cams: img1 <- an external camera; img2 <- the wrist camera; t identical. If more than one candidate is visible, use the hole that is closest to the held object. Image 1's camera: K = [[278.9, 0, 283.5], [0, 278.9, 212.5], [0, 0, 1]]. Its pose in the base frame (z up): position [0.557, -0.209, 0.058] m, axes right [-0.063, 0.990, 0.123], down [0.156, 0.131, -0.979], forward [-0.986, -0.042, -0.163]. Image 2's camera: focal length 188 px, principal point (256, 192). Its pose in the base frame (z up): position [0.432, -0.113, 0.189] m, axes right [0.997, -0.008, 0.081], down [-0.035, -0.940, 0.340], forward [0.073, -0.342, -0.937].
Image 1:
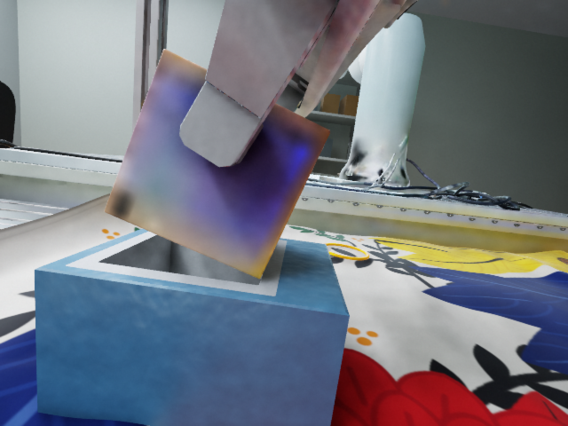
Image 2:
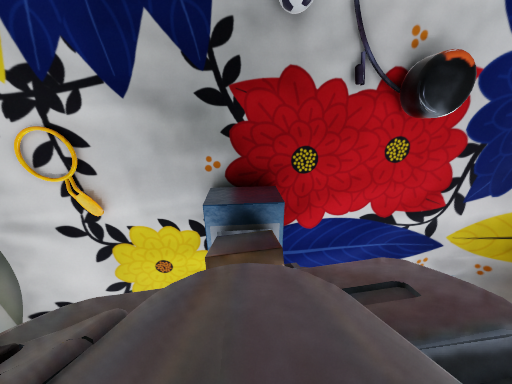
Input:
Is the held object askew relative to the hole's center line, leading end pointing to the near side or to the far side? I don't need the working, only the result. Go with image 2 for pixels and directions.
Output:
Far side

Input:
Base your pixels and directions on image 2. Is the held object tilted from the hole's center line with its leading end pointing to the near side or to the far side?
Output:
Far side

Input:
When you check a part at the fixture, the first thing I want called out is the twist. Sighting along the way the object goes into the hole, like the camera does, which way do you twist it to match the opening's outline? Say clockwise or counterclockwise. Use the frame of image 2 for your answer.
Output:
clockwise
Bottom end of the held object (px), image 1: (205, 228)
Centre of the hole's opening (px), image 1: (205, 249)
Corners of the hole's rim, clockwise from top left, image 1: (96, 262), (171, 227), (274, 242), (258, 285)
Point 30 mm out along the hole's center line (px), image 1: (210, 185)
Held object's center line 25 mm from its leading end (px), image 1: (227, 178)
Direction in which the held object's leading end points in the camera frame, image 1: [-0.42, 0.89, 0.15]
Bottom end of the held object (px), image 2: (247, 260)
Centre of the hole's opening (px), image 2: (246, 253)
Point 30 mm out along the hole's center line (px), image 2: (247, 273)
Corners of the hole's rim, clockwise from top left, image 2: (216, 231), (273, 228), (272, 273), (220, 276)
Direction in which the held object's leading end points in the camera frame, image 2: [-0.05, -0.03, 1.00]
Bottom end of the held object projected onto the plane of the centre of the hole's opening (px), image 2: (247, 253)
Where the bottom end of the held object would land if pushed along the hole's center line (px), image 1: (203, 250)

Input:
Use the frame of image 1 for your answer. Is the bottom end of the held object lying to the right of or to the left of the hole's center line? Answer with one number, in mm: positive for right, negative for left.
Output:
-0.6

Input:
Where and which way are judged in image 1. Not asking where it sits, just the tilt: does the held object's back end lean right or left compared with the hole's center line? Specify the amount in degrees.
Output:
Right, 17 deg

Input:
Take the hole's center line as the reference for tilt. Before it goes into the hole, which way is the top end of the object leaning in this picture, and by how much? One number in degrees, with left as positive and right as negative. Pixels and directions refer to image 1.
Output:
-17°
